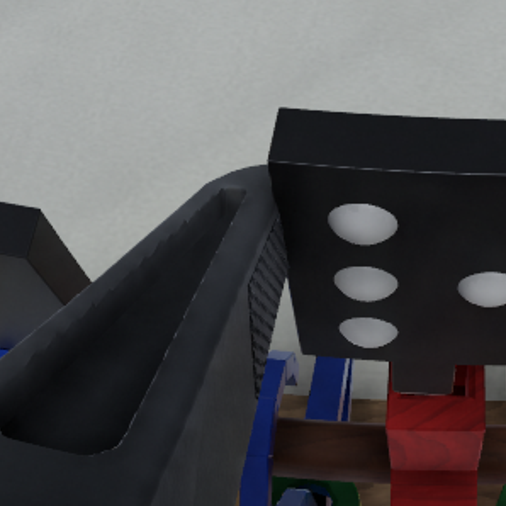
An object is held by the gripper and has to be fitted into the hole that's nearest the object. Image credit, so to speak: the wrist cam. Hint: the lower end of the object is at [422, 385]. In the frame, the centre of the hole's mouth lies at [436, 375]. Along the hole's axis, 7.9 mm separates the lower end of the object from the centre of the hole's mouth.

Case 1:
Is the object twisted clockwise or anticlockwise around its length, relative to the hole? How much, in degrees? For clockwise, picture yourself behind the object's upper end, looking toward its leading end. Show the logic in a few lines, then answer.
Across its leading end, its midline runs from [397, 383] to [448, 386]
Matched to the hole, that would run from [397, 384] to [448, 385]
So it's rolled about 1° clockwise
Final answer: 1° clockwise
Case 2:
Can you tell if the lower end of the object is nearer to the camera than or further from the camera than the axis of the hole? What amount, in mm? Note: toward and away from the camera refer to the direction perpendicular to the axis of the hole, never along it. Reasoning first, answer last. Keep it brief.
Leading end at [422, 385], hole at [436, 375]
Gap along the axis ≈ 7.9 mm
Pushed straight in, it lands at [423, 402]
Its miss has a component of 26.6 px nearer to the camera
Scale that way ≈ 6.06 px/mm
Offset = 26.6 / 6.06 = 4.4 mm
Final answer: 4.4 mm nearer
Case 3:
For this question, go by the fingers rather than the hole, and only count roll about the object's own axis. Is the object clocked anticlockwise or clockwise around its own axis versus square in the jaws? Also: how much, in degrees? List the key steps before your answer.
Across its leading end, its midline runs from [397, 383] to [448, 386]
Square in the fingers, that would run from [396, 384] to [448, 385]
So it's rolled about 2° clockwise
Final answer: 2° clockwise
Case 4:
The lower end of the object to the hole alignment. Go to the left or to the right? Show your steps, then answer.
Leading end at [422, 385], hole at [436, 375]
Gap along the axis ≈ 7.9 mm
Pushed straight in, it lands at [423, 402]
Its miss has a component of 13.4 px to the left
Scale that way ≈ 6.98 px/mm
Offset = 13.4 / 6.98 = 1.9 mm
Final answer: Right
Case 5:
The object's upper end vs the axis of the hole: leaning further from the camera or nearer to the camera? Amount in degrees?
4° further
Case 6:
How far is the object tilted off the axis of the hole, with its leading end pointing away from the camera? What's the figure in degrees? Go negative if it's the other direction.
-4
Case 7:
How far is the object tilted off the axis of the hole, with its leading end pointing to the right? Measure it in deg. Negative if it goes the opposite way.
-1
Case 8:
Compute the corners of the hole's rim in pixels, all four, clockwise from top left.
[402, 353], [471, 354], [471, 396], [400, 395]
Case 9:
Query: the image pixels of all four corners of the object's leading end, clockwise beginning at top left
[397, 371], [449, 373], [448, 398], [396, 396]
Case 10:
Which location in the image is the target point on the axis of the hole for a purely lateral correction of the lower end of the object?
[437, 357]
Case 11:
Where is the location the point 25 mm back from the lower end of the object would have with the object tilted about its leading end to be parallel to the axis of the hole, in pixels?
[422, 318]
